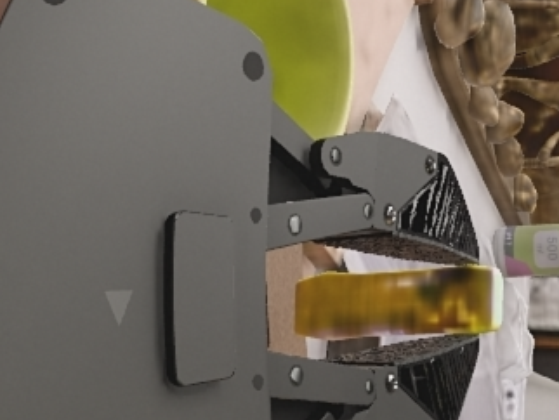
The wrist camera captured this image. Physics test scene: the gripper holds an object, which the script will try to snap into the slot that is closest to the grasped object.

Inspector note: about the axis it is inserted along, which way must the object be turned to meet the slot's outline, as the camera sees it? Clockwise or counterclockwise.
counterclockwise

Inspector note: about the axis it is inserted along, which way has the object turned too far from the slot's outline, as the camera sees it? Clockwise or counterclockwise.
clockwise

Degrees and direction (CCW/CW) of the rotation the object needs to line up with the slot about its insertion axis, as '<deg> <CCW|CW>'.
6 CCW

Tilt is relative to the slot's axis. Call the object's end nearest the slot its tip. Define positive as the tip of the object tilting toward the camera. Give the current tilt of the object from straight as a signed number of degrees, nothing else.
-11

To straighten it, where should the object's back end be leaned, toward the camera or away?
It should be leaned away from the camera.

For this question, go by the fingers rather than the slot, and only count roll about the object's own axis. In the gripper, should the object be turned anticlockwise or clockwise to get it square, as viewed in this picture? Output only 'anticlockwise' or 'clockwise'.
anticlockwise
